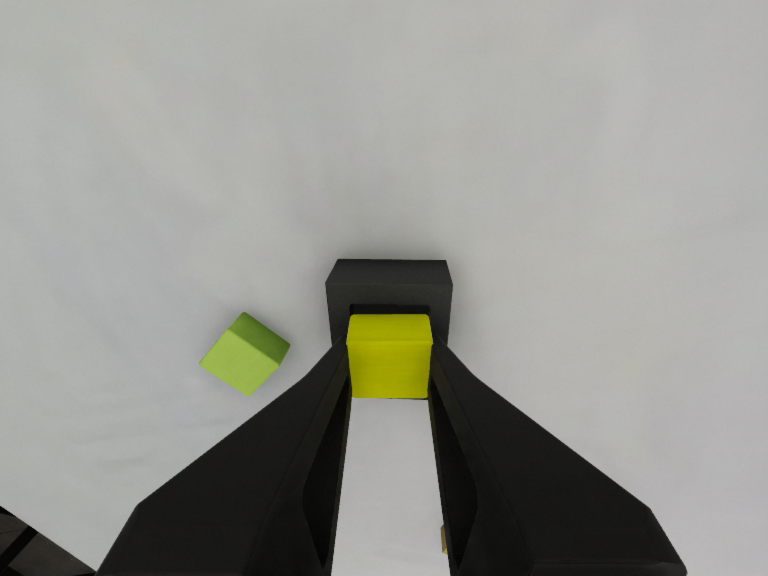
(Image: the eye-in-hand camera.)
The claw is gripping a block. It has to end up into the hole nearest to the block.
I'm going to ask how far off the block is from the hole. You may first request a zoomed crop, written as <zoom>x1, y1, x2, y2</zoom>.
<zoom>300, 250, 440, 390</zoom>
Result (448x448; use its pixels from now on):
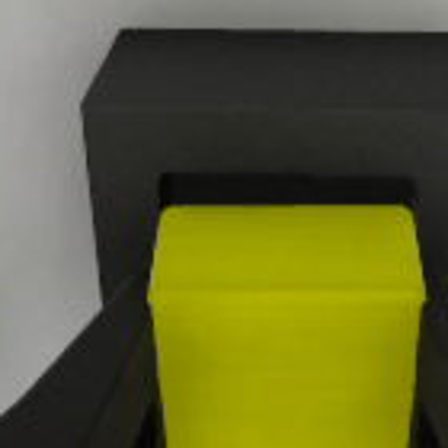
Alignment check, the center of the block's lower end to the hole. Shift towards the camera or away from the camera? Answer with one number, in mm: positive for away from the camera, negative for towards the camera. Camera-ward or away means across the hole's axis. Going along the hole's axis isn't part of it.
0.0
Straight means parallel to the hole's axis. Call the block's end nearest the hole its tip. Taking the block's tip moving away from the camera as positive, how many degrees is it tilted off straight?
-7°
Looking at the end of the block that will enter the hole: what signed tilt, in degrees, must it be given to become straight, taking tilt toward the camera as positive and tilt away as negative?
-7°
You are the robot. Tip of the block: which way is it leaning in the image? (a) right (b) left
b
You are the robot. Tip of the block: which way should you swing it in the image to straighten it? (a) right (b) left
a
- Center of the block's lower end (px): [286, 295]
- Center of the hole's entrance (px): [288, 283]
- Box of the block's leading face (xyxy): [159, 201, 413, 377]
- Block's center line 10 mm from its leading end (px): [286, 358]
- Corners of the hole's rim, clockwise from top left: [156, 171], [420, 176], [407, 385], [171, 377]
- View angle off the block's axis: 44°
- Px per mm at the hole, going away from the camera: 6.8
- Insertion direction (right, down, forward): [0.07, -0.45, 0.89]
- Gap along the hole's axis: 2.5 mm
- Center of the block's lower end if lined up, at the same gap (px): [287, 295]
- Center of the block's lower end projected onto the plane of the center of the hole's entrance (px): [287, 282]
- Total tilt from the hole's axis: 8°
